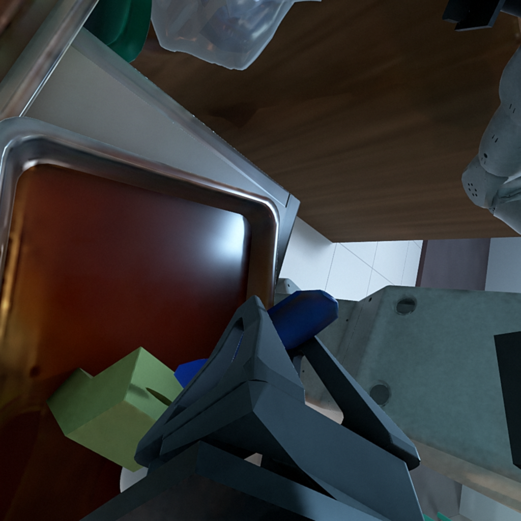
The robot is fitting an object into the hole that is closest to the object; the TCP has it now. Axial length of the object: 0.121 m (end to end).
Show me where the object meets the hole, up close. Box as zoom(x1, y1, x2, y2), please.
zoom(70, 200, 380, 510)
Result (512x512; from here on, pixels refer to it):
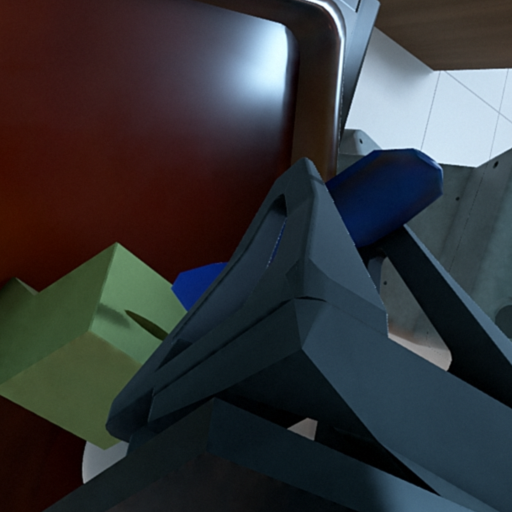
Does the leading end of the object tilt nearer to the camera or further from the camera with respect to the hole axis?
further
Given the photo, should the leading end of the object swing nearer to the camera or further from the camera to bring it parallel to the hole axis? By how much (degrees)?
nearer, 21°
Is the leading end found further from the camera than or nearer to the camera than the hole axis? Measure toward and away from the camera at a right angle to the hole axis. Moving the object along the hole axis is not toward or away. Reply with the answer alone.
nearer
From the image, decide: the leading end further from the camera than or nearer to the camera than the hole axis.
nearer
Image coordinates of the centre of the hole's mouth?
(155,330)
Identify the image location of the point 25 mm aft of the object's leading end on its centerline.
(227,288)
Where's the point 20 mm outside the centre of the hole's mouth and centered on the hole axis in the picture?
(192,308)
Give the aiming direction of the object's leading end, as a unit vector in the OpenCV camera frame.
[-0.65, 0.53, 0.55]
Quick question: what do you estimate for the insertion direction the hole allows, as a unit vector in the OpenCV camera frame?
[-0.81, 0.54, 0.22]
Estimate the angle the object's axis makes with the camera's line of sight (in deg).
35°
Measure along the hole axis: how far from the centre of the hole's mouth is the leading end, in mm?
25.2 mm
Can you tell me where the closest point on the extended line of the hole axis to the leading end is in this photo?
(202,303)
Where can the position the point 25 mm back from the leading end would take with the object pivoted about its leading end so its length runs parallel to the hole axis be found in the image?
(242,280)
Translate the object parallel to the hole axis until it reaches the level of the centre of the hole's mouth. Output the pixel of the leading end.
(143,338)
